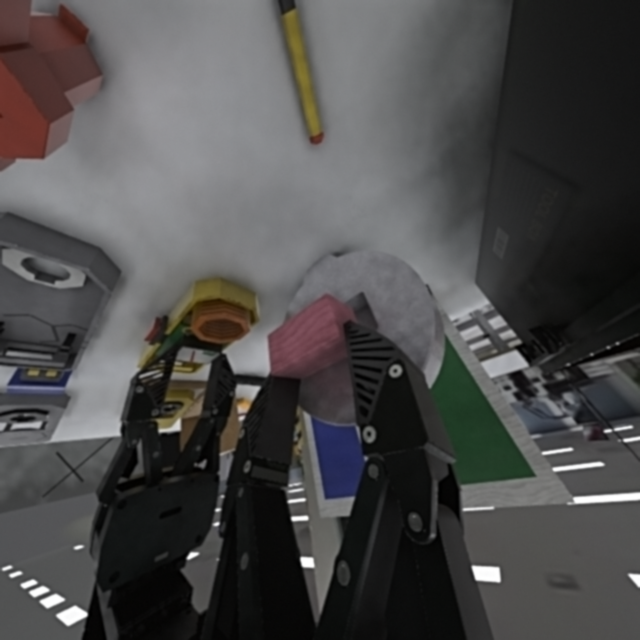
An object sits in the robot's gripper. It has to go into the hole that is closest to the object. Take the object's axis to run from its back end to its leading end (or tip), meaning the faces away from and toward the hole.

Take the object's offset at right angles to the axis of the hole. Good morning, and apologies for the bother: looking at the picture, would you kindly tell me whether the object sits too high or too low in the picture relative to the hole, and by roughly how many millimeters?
Too low, by 15.8 mm
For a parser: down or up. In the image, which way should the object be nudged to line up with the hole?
up
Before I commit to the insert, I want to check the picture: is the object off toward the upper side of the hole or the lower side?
It's off toward the lower side in the picture.
